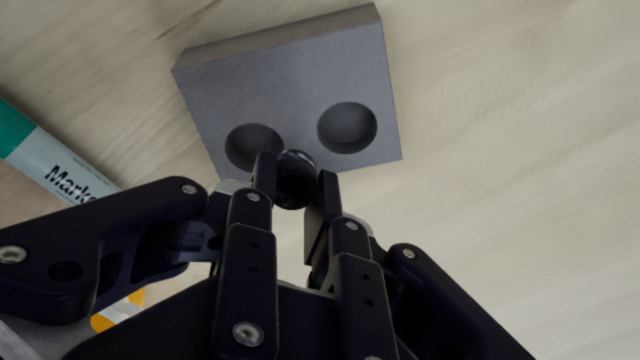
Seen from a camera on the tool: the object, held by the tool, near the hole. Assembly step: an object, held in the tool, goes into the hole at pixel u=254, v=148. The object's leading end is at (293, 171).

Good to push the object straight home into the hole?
Not yet. Tilt the object's rear end 9.4 deg farther from the camera, pivoting on its leading end. Shift the object 17.4 mm left. Then push it straight in.
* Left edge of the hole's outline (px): (224, 145)
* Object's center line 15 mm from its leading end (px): (292, 187)
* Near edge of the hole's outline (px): (256, 122)
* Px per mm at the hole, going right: 2.3
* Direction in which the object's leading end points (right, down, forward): [-0.03, -0.45, 0.89]
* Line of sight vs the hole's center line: 32.6 deg
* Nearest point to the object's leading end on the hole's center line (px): (251, 165)
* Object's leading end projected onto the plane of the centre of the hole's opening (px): (293, 154)
